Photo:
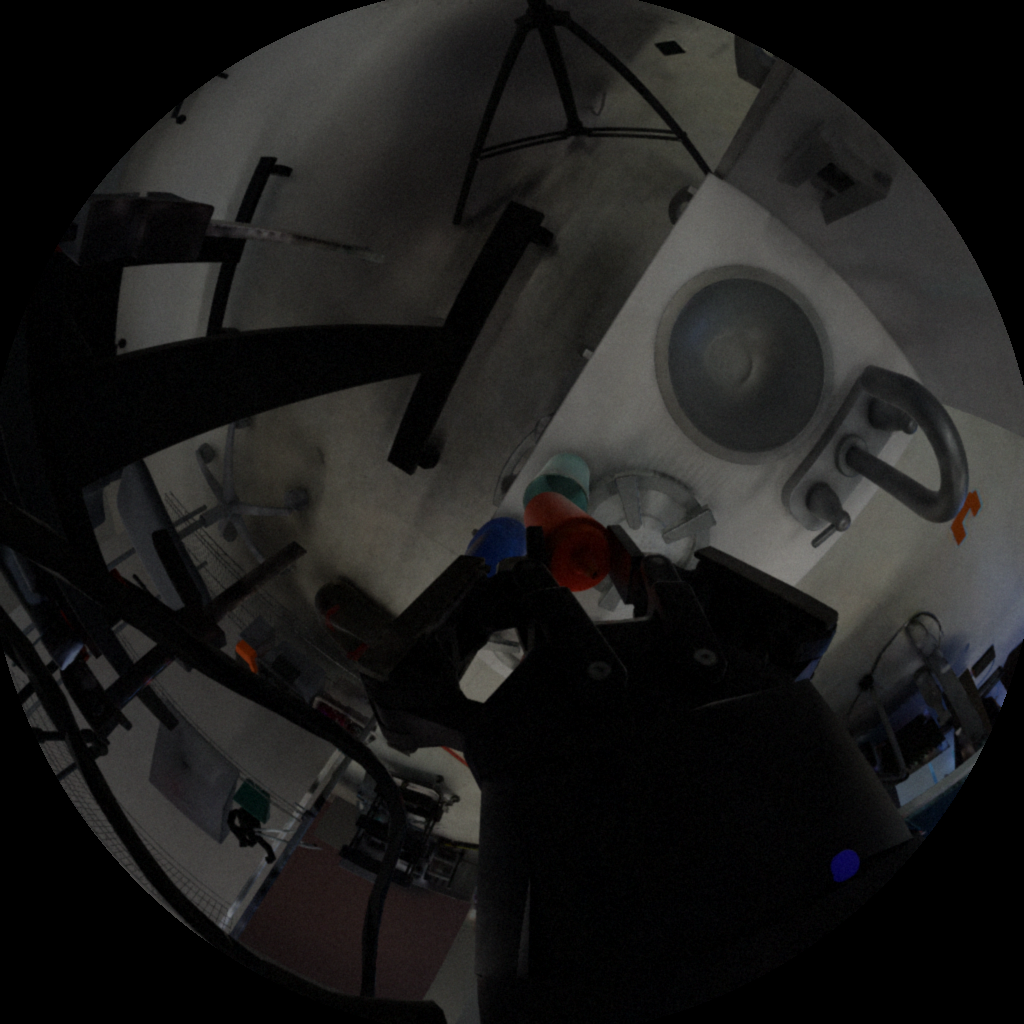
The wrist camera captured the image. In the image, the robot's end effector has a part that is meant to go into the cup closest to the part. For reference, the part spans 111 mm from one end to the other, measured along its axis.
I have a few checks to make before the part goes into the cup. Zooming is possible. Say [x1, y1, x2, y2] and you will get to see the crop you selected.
[370, 460, 660, 750]
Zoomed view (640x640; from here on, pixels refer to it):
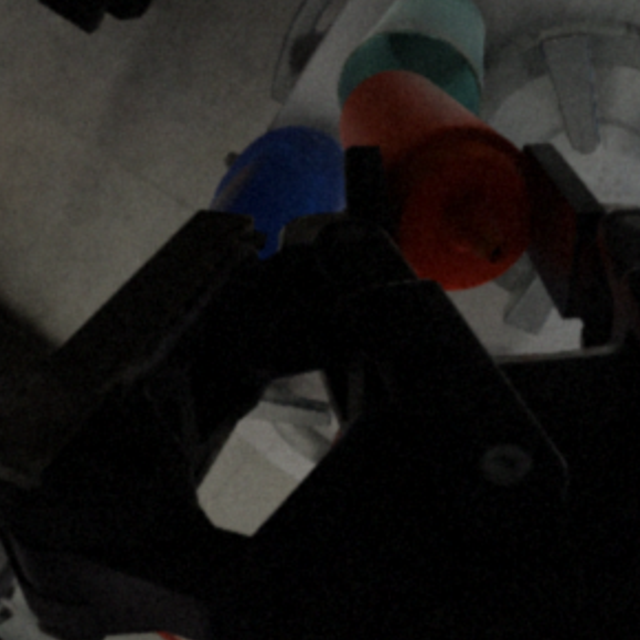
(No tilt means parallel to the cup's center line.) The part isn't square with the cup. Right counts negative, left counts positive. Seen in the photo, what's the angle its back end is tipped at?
-12.8°
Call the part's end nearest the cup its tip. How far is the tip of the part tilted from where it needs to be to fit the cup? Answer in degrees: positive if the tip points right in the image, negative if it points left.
-12.8°
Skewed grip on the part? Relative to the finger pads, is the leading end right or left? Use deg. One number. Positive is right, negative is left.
-2.6
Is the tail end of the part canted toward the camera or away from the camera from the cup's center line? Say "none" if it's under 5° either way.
toward
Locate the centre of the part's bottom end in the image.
(395, 125)
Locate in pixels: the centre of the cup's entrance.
(409, 99)
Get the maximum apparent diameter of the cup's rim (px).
140 px
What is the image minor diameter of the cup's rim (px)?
125 px
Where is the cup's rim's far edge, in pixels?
(386, 155)
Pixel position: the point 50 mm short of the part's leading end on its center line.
(427, 168)
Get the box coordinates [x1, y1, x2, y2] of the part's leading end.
[339, 69, 450, 179]
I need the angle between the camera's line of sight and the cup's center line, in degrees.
25.7°
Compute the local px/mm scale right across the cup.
3.1
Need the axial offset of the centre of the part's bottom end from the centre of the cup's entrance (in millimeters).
16.3 mm
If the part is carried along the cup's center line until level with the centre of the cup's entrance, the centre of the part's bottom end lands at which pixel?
(404, 103)
